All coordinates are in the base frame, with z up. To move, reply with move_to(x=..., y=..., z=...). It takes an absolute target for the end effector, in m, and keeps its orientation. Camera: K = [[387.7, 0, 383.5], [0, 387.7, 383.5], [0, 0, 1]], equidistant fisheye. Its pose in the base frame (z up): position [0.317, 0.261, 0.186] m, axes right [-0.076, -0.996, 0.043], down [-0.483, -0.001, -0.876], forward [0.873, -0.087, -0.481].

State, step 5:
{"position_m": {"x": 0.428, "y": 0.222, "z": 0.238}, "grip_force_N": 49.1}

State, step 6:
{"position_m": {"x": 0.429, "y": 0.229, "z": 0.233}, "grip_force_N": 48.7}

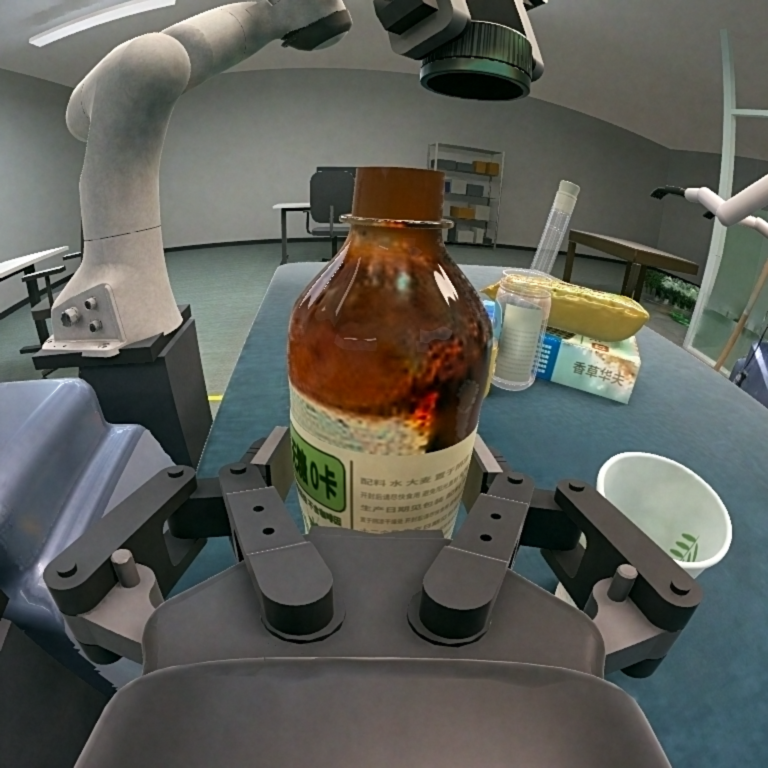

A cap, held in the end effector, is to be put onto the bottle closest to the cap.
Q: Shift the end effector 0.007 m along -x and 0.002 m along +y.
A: move_to(x=0.422, y=0.231, z=0.233)
